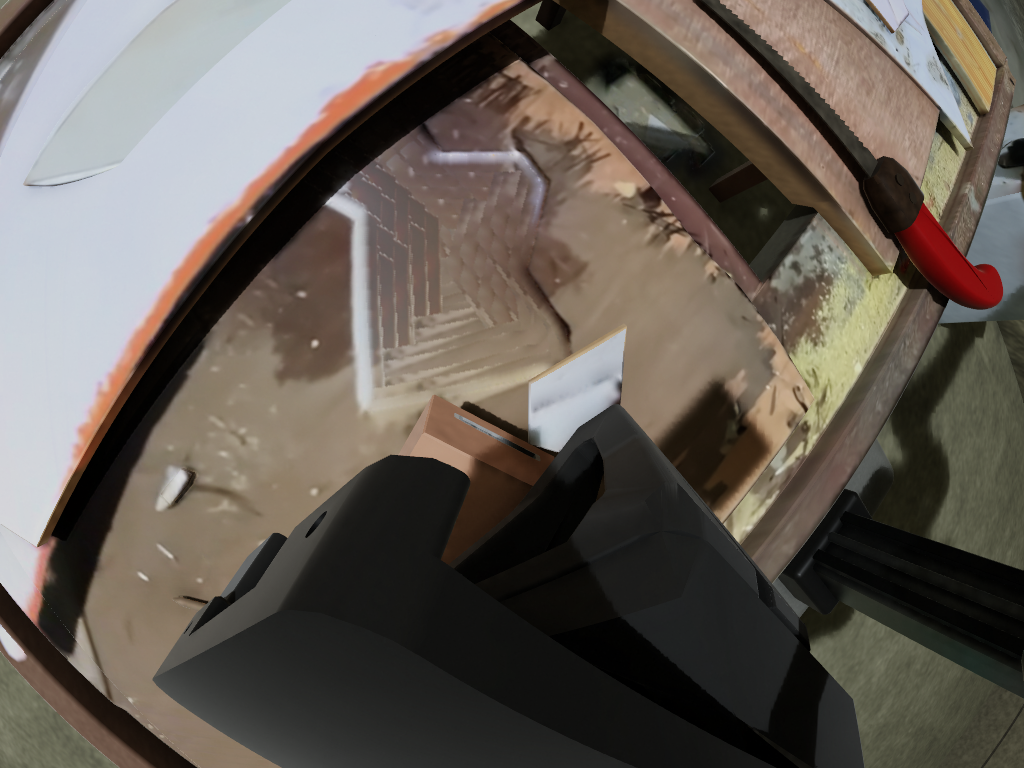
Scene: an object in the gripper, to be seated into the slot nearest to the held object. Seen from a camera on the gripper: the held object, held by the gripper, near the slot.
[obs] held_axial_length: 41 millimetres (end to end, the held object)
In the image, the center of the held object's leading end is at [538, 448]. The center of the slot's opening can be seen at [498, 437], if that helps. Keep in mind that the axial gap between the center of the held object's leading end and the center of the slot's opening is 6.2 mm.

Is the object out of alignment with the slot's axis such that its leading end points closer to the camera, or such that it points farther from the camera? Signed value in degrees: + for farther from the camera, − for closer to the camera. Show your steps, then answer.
If it were straight, the object would be seen about 68° from end-on
It's seen about 69° from end-on
Its rear end leans 69 - 68 = 1° farther from the camera, so its leading end points closer to the camera
Answer: -1
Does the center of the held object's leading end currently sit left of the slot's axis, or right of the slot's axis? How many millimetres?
11.0 mm right
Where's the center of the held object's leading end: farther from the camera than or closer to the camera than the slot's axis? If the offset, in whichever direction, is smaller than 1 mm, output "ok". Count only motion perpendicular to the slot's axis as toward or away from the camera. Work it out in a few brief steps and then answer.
Leading end at [538, 448], slot at [498, 437]
Gap along the axis ≈ 6.2 mm
Pushed straight in, it lands at [526, 465]
Its miss has a component of 6.7 px closer to the camera
Scale that way ≈ 1.44 px/mm
Offset = 6.7 / 1.44 = 4.7 mm
Answer: closer
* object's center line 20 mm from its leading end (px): [578, 390]
